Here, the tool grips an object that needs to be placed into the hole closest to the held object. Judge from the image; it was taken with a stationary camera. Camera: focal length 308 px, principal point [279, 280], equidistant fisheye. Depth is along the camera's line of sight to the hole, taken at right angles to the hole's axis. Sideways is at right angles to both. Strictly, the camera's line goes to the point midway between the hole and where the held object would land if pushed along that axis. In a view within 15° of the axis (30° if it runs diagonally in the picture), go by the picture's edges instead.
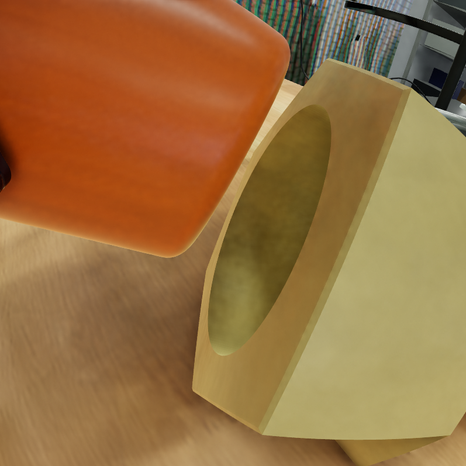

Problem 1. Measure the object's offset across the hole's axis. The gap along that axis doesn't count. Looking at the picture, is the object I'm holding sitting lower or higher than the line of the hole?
higher

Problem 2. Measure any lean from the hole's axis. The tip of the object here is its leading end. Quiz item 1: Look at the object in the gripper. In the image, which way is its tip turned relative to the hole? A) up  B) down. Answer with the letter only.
B

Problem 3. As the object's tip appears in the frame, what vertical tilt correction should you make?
Tip tilted up

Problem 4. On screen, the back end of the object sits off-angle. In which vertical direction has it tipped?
Up

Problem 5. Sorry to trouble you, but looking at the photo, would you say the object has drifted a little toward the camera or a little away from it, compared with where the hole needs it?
toward

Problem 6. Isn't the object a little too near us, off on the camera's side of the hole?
Yes

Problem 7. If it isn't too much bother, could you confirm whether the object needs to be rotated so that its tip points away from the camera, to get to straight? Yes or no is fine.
No
